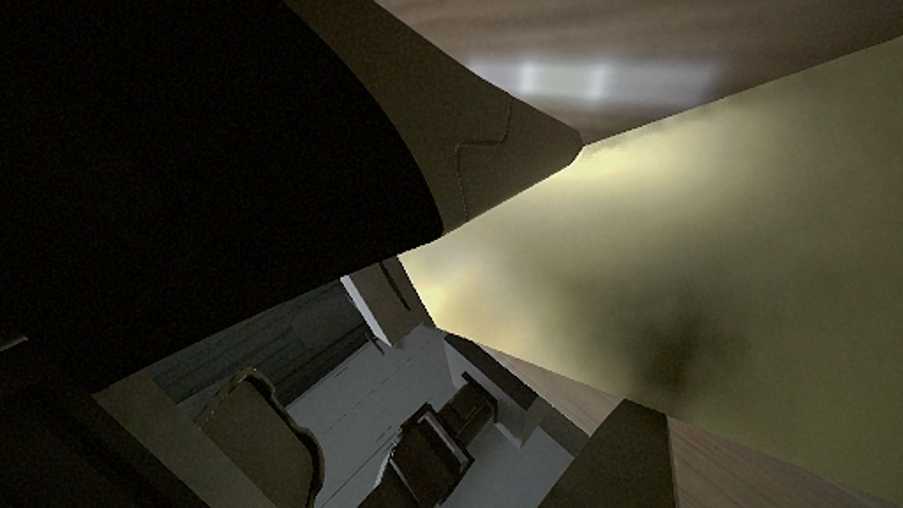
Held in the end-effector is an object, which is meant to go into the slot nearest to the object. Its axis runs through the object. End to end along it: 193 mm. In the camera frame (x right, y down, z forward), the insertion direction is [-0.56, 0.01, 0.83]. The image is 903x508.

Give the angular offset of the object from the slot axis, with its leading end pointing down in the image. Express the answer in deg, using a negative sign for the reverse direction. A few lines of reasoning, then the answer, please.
Leading end at (409, 276)
50 mm back along its center line: (455, 282)
If it were straight, that would be at (454, 282)
The difference has a component of 0.7 px up in the image
At about 2.11 px/mm, that's 0.7 / 2.11 = 0.3 mm
Its tail end leans asin(0.3 / 50) = 0° that way
=> 0
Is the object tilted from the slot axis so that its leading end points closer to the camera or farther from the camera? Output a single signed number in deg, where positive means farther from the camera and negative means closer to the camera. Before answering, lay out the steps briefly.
Leading end at (409, 276)
50 mm back along its center line: (455, 282)
If it were straight, that would be at (454, 282)
The difference has a component of 0.7 px farther from the camera
At about 1.73 px/mm, that's 0.7 / 1.73 = 0.4 mm
Its tail end leans asin(0.4 / 50) = 0° that way
=> 0
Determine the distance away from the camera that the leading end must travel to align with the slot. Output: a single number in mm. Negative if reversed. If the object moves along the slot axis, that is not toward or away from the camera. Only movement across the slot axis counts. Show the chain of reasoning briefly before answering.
Leading end at (409, 276), slot at (384, 271)
Gap along the axis ≈ 60.6 mm
Pushed straight in, it lands at (377, 272)
Its miss has a component of 7.6 px closer to the camera
Scale that way ≈ 1.19 px/mm
Offset = 7.6 / 1.19 = 6.4 mm
=> 6.4
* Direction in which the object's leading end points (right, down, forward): [-0.56, 0.02, 0.83]
